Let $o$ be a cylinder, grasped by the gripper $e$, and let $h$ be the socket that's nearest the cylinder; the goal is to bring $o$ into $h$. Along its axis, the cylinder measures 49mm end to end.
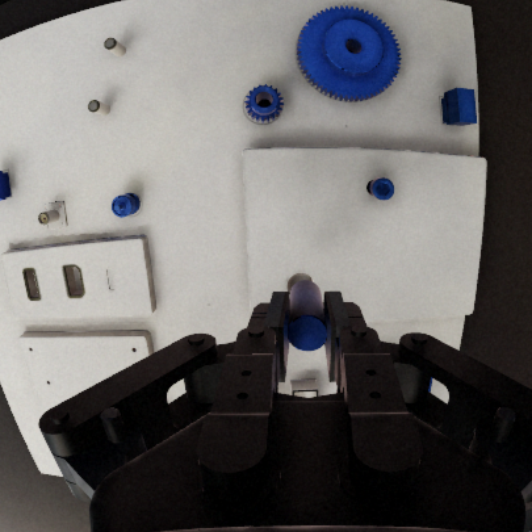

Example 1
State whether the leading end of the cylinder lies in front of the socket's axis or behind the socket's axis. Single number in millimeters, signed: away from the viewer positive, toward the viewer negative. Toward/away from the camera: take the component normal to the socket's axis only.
-6.1
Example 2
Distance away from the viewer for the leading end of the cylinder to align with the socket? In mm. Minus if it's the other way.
6.1
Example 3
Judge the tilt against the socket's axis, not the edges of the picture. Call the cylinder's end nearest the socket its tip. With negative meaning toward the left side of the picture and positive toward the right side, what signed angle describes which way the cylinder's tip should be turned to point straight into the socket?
-4°
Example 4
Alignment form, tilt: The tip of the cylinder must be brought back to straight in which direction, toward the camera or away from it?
The tip must be brought back 2° toward the camera.
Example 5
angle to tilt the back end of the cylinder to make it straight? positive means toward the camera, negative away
-2°
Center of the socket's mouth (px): (300, 286)
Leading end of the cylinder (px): (305, 294)
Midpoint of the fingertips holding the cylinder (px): (307, 319)
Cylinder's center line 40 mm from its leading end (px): (307, 324)
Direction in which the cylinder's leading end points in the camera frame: [0.04, -0.31, 0.95]
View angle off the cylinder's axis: 18 degrees
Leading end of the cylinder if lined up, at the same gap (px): (306, 306)
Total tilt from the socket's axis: 5 degrees
